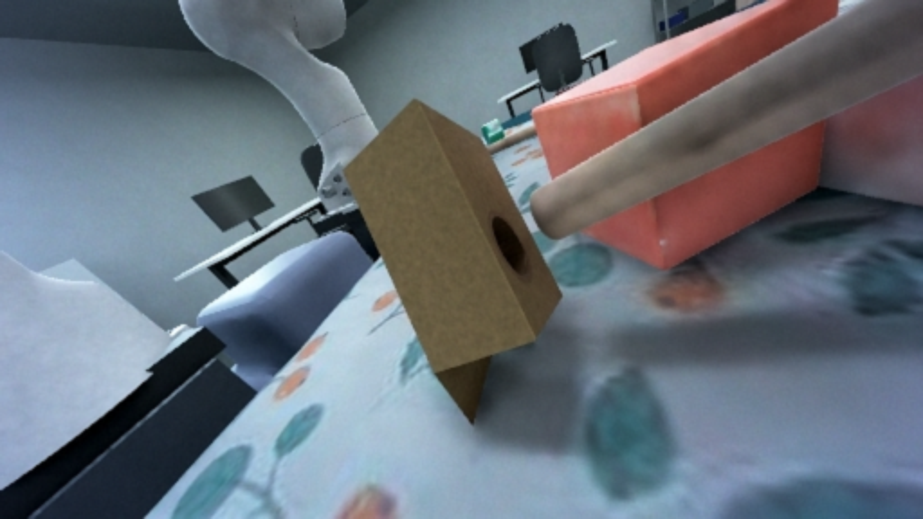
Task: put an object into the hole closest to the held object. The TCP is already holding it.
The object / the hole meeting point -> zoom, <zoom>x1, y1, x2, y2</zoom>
<zoom>430, 20, 760, 350</zoom>
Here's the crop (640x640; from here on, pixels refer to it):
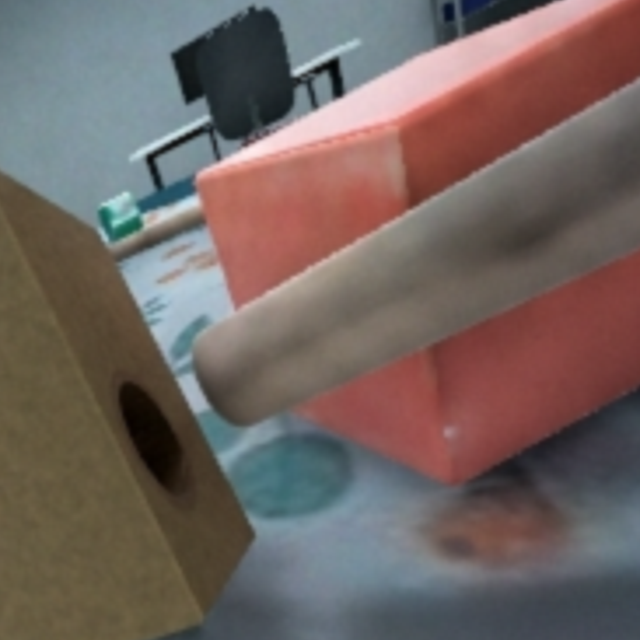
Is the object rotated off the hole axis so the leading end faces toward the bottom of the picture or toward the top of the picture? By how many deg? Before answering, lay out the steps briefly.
Leading end at (203, 390)
30 mm back along its center line: (409, 284)
If it were straight, that would be at (406, 279)
The difference has a component of 5.9 px toward the bottom of the picture
At about 7.58 px/mm, that's 5.9 / 7.58 = 0.8 mm
Its back end leans asin(0.8 / 30) = 2° that way, so its leading end points toward the top of the picture
So: up, 2°
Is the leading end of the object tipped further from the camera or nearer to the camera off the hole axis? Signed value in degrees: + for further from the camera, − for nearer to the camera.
0
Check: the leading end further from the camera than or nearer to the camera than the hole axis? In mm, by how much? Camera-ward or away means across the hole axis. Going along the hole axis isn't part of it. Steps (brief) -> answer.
Leading end at (203, 390), hole at (156, 438)
Gap along the axis ≈ 6.6 mm
Pushed straight in, it lands at (167, 410)
Its miss has a component of 22.8 px further from the camera
Scale that way ≈ 1.92 px/mm
Offset = 22.8 / 1.92 = 11.9 mm
So: further, 11.9 mm
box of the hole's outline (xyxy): [119, 381, 189, 497]
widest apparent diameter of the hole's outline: 130 px
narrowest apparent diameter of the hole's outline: 41 px
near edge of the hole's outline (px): (136, 450)
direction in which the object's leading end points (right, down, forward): [-0.78, 0.40, 0.48]
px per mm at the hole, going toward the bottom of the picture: 6.9
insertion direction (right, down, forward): [-0.77, 0.43, 0.47]
